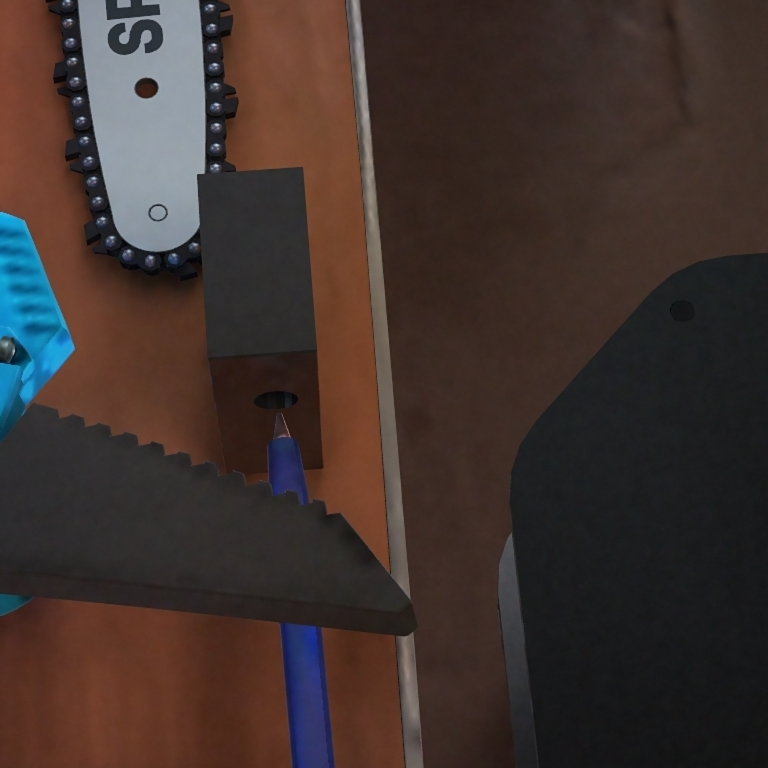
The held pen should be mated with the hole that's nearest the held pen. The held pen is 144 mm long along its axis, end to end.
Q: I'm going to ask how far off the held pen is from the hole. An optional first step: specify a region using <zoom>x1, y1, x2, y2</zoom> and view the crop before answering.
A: <zoom>210, 360, 380, 530</zoom>
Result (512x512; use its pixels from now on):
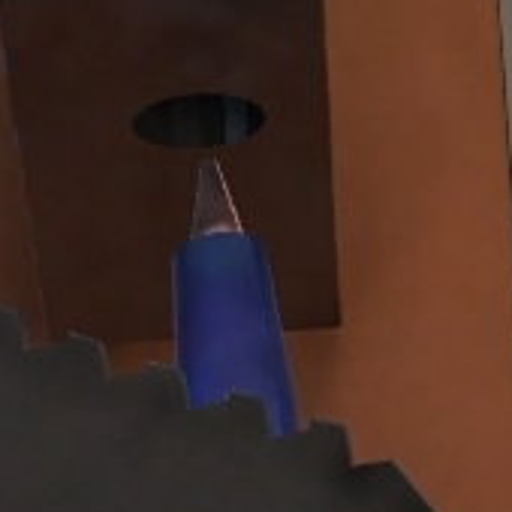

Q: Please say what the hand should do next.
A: Swing the held pen's tail end 3° left and 5° away from the camera, pivoting on its leading end. Move the held pen 0.5 mm left. Then guide it straight in.

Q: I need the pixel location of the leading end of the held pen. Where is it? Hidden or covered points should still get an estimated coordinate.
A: (208, 162)

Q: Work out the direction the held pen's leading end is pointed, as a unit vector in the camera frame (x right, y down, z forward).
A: [-0.13, -0.87, 0.47]

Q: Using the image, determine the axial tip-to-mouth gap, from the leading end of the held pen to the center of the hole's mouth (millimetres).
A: 3.5 mm

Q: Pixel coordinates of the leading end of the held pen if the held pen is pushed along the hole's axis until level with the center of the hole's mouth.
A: (205, 120)
